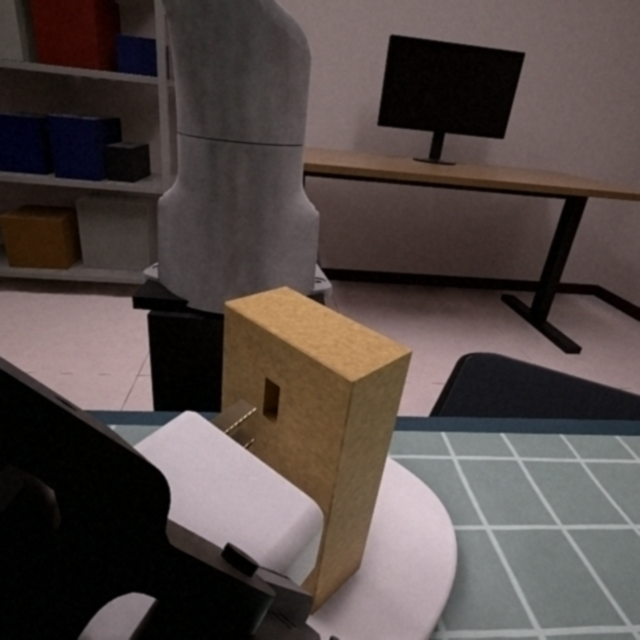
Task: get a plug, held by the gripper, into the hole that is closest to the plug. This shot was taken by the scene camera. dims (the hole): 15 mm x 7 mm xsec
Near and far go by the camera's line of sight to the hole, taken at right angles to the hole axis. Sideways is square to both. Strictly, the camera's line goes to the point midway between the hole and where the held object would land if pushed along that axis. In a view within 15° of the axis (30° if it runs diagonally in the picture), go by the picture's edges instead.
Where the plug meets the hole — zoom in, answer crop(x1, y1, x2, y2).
crop(140, 260, 400, 520)
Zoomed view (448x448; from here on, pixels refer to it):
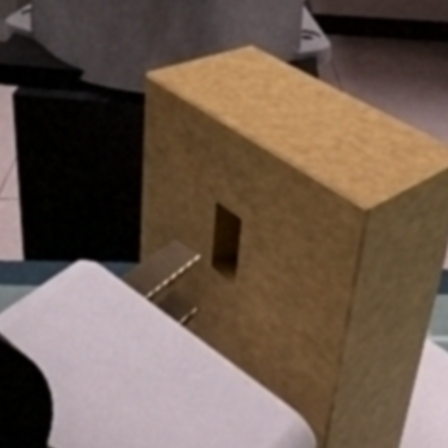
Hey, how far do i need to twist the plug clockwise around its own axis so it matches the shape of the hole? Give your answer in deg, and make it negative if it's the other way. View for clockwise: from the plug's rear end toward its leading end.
-6
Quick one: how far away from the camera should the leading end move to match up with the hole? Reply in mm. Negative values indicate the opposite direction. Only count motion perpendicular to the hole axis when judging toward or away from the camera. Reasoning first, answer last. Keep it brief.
Leading end at [187, 275], hole at [225, 243]
Gap along the axis ≈ 13.1 mm
Pushed straight in, it lands at [245, 247]
Its miss has a component of 16.3 px nearer to the camera
Scale that way ≈ 3.12 px/mm
Offset = 16.3 / 3.12 = 5.2 mm
Answer: 5.2
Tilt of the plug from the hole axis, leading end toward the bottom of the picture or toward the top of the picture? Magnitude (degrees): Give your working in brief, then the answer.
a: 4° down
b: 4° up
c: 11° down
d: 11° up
Leading end at [187, 275]
20 mm back along its center line: [93, 350]
If it were straight, that would be at [81, 327]
The difference has a component of 25.5 px toward the bottom of the picture
At about 6.72 px/mm, that's 25.5 / 6.72 = 3.8 mm
Its rear end leans asin(3.8 / 20) = 11° that way, so its leading end points toward the top of the picture
Answer: d
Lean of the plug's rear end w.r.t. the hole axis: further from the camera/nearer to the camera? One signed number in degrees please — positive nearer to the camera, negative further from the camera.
0
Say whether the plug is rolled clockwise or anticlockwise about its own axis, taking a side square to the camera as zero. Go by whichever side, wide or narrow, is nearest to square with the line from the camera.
Anticlockwise
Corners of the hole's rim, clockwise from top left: [216, 201], [241, 219], [235, 285], [211, 266]
